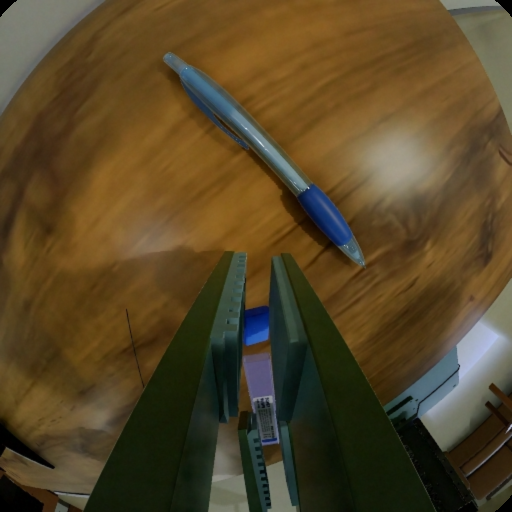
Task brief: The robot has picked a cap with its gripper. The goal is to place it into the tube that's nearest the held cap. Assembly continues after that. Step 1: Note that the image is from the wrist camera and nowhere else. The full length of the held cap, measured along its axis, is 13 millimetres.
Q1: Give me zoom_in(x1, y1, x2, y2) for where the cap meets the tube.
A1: zoom_in(210, 290, 310, 390)
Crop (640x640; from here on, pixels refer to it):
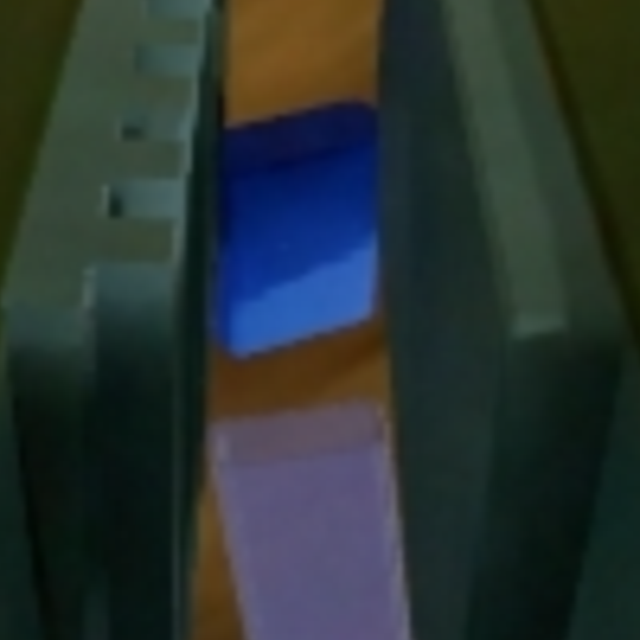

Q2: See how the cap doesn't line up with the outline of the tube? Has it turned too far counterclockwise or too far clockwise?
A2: counterclockwise

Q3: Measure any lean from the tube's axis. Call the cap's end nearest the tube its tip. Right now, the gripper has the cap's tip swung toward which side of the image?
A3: Left

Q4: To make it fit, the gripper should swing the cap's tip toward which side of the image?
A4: Right
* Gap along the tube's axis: 8.7 mm
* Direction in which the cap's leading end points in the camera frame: [-0.03, 0.95, 0.30]
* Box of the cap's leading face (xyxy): [202, 286, 376, 362]
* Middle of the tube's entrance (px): [297, 434]
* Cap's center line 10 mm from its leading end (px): [296, 175]
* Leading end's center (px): [290, 323]
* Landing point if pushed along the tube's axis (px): [306, 433]
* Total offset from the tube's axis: 0.6 mm
